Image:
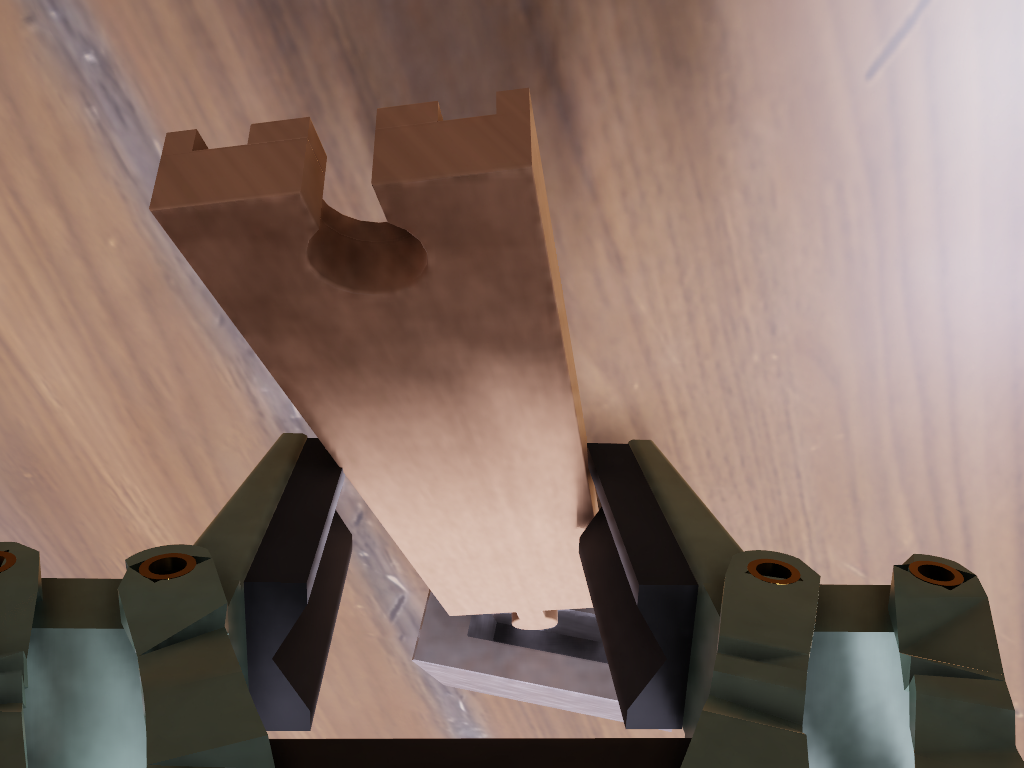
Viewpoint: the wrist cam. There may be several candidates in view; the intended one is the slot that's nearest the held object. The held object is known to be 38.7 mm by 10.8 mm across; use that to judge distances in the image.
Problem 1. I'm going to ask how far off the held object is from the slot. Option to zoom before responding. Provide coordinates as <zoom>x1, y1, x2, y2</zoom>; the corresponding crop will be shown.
<zoom>300, 358, 710, 768</zoom>
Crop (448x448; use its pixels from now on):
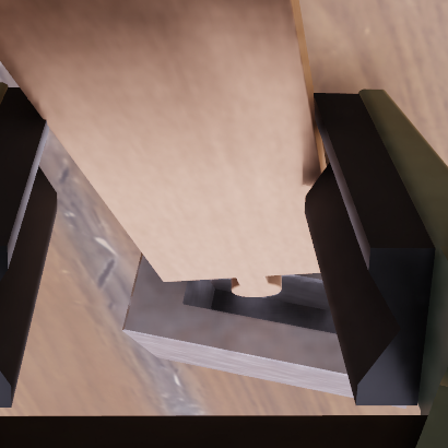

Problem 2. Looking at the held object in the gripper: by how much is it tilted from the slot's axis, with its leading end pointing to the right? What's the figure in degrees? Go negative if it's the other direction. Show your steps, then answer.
Leading end at [258, 274]
50 mm back along its center line: [227, 202]
If it were straight, that would be at [231, 216]
The difference has a component of 4.2 px to the left
At about 5.19 px/mm, that's 4.2 / 5.19 = 0.8 mm
Its tail end leans asin(0.8 / 50) = 1° that way, so its leading end points to the right
So: 1

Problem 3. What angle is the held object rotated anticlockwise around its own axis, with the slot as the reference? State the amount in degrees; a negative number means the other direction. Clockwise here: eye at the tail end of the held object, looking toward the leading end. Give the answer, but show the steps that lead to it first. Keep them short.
Across its leading end, its midline runs from [242, 275] to [275, 273]
Matched to the slot, that would run from [242, 271] to [274, 277]
So it's rolled about 13° anticlockwise
So: 13

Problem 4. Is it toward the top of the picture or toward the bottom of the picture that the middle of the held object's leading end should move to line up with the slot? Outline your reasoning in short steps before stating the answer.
Leading end at [258, 274], slot at [267, 294]
Gap along the axis ≈ 7.0 mm
Pushed straight in, it lands at [261, 280]
Its miss has a component of 14.1 px toward the top of the picture
Scale that way ≈ 4.21 px/mm
Offset = 14.1 / 4.21 = 3.3 mm
So: down

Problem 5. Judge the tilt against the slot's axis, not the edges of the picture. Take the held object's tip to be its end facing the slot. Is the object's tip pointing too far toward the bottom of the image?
Yes

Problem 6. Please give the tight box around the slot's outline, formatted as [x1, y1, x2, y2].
[182, 256, 354, 335]
